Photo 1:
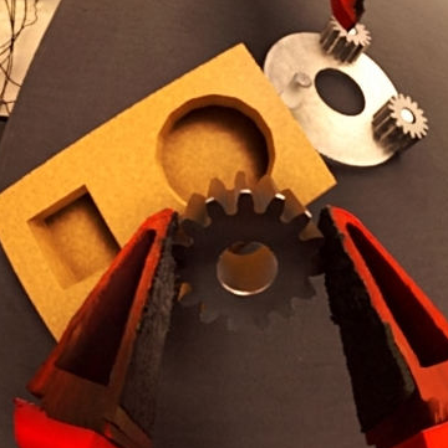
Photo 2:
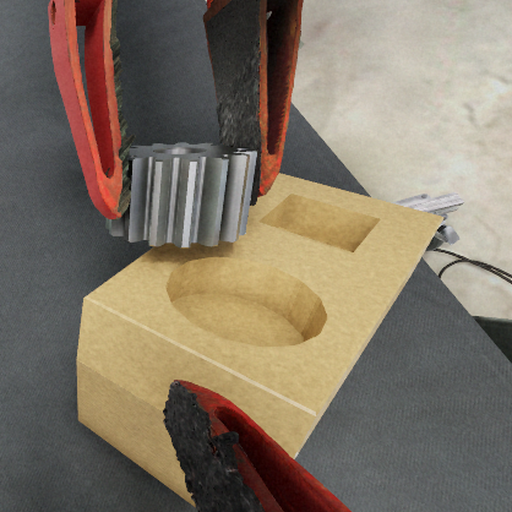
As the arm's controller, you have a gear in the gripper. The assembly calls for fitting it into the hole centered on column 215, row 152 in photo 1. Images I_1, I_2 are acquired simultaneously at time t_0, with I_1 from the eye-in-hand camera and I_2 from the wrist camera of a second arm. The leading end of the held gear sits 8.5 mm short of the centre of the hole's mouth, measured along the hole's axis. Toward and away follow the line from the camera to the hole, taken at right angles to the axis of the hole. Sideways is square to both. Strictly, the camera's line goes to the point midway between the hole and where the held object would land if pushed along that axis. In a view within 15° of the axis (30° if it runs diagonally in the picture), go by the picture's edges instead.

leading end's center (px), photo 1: (242, 234)
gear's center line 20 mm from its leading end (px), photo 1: (246, 260)
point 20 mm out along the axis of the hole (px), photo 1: (215, 143)
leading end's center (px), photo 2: (172, 229)
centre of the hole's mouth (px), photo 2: (242, 296)
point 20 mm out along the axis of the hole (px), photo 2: (263, 238)
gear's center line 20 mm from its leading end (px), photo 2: (178, 166)
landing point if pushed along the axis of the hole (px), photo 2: (167, 251)
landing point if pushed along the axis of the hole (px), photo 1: (240, 231)

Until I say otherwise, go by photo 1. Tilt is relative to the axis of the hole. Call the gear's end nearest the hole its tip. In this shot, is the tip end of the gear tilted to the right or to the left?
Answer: It's tilted to the right.

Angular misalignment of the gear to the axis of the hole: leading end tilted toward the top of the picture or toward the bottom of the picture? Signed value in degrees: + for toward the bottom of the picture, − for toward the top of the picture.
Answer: -15

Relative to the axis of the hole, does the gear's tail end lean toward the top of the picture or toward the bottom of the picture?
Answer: down

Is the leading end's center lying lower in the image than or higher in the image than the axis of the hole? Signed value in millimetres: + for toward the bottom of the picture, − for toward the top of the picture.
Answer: 28.2

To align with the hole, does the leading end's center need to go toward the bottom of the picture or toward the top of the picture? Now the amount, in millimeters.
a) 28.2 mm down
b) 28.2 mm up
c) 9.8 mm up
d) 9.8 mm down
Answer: b

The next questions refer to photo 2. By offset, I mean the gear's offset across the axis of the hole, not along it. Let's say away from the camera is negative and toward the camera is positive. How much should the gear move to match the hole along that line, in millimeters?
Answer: +16.4 mm

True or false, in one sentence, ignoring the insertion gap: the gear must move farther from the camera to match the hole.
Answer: False, it must not move farther from the camera.

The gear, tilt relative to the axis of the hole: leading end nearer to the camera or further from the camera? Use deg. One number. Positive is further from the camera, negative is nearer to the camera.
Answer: -13

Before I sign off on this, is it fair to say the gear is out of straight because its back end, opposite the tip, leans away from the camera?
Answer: Yes

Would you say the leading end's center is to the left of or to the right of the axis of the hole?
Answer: left
